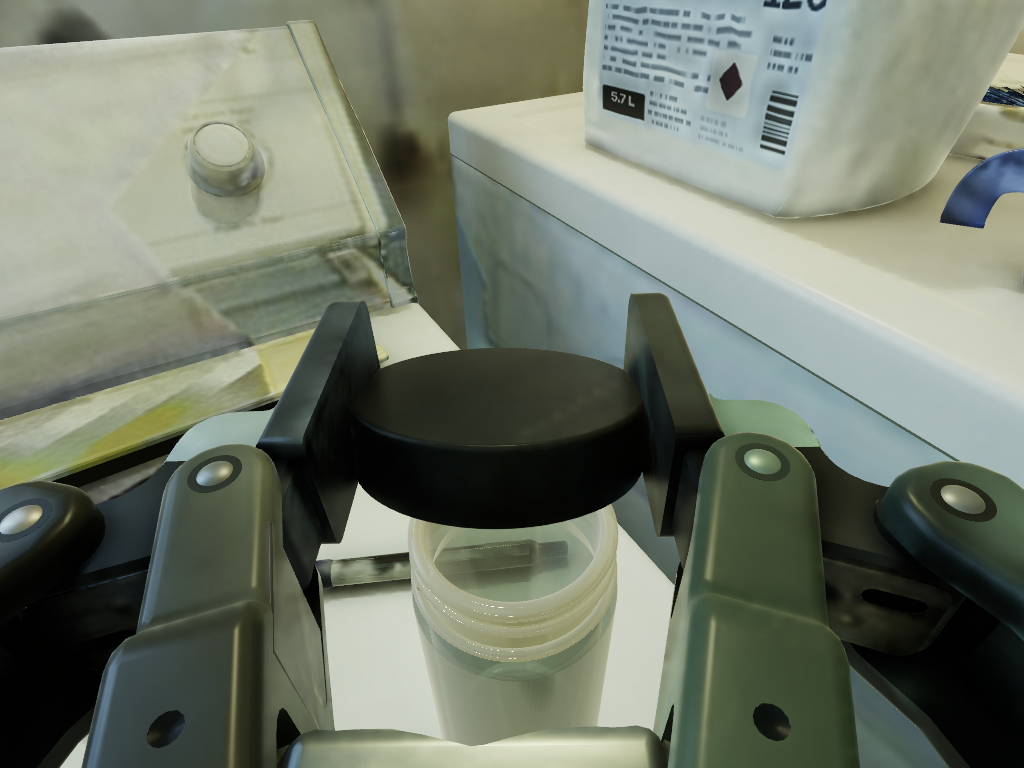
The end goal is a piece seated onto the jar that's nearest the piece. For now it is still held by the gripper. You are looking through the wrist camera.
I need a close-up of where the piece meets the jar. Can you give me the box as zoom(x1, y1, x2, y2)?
zoom(300, 308, 760, 768)
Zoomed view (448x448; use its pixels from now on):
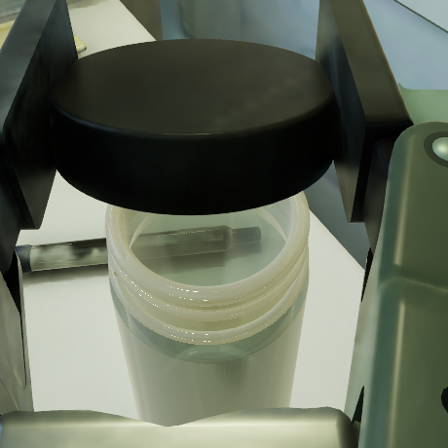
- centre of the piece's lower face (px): [193, 140]
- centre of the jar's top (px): [206, 206]
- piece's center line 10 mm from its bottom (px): [192, 91]
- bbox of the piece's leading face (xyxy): [53, 92, 333, 216]
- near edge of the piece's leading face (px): [197, 219]
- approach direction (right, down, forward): [0.03, 0.79, 0.61]
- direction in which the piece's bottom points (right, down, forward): [0.01, 0.94, 0.33]
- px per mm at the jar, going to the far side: 3.7
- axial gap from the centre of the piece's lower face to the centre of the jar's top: 22.1 mm
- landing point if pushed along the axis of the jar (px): [197, 216]
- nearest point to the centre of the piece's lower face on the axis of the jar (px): [203, 130]
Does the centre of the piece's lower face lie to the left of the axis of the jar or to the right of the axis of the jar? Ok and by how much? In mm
left, 2.0 mm
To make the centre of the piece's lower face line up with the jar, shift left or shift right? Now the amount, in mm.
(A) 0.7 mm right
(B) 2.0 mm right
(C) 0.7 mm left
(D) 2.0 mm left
B
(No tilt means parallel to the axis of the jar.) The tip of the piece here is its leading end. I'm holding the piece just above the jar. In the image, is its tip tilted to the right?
No
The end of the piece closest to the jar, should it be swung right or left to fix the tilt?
It should be swung right.
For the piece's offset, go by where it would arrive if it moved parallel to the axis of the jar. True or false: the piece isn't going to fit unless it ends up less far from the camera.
False
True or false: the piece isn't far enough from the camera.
True
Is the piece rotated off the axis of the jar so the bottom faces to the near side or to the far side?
near side
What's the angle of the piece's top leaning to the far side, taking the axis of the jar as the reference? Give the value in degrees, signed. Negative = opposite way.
18
